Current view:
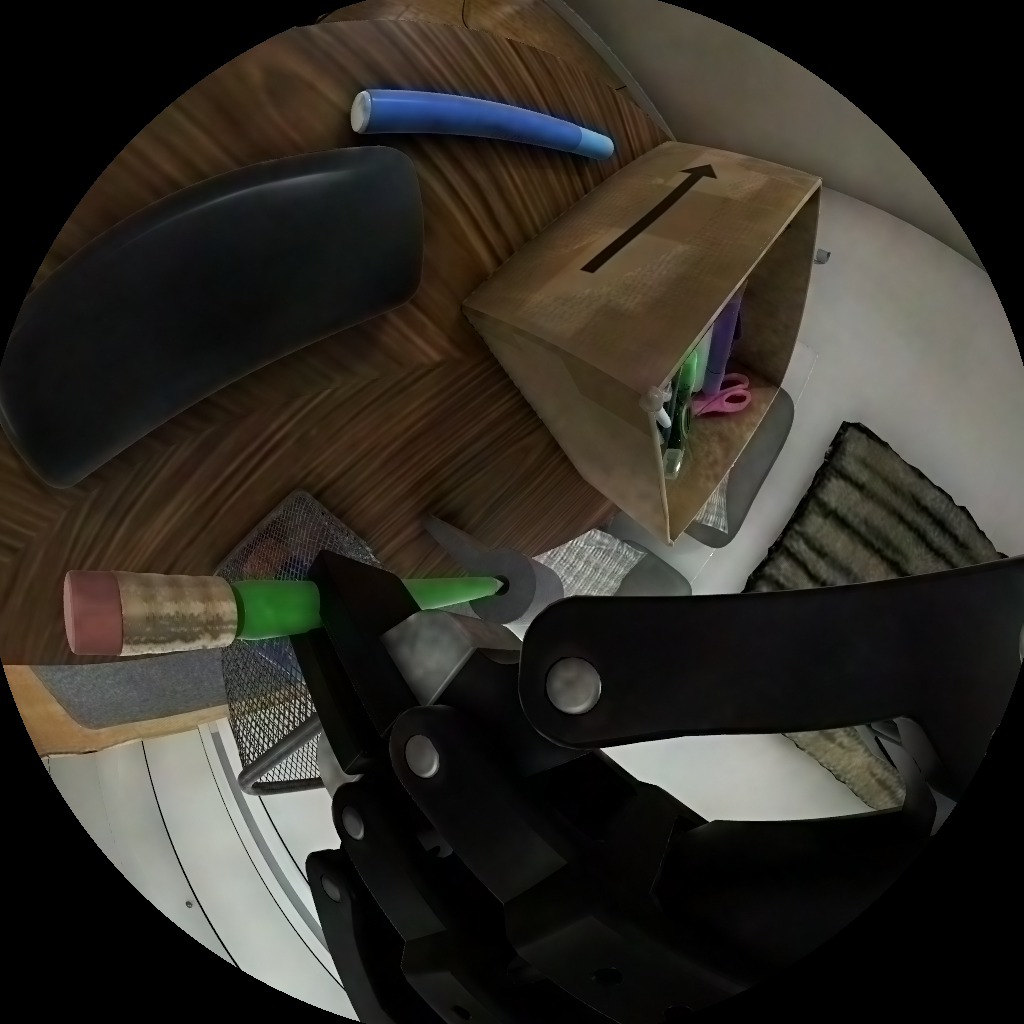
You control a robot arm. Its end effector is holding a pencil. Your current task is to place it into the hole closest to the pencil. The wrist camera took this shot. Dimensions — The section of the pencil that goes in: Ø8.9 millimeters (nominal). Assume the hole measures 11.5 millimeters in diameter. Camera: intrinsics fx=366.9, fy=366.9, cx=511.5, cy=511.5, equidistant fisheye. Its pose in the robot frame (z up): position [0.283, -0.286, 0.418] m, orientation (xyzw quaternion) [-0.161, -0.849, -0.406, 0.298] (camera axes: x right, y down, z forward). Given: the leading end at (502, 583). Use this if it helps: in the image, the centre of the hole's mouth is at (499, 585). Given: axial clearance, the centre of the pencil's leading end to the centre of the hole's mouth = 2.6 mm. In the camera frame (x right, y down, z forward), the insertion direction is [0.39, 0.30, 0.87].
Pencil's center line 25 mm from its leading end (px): (488, 585)
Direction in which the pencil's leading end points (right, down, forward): [0.23, 0.15, 0.96]
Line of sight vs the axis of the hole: 26 degrees
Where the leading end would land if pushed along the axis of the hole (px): (504, 584)
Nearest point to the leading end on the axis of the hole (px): (497, 584)
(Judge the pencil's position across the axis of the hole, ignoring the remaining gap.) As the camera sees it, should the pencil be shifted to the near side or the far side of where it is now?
the far side
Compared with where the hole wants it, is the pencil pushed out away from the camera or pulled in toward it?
Pulled in
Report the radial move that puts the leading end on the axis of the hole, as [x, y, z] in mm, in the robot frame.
[2.0, 1.1, -1.7]
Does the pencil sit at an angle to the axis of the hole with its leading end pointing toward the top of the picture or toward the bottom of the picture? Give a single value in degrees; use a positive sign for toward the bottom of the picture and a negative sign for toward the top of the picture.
-6
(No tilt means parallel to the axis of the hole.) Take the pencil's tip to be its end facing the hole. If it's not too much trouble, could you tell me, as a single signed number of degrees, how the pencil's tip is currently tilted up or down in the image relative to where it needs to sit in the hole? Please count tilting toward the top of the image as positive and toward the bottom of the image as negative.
+6°
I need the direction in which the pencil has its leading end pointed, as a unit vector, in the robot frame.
[-0.46, 0.86, -0.24]
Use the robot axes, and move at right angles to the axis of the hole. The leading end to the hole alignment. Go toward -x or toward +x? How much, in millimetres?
+x, 2.0 mm
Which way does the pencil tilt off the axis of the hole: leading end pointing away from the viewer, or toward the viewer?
Away
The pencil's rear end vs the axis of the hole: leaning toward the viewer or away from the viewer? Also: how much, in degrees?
Toward, 12 degrees
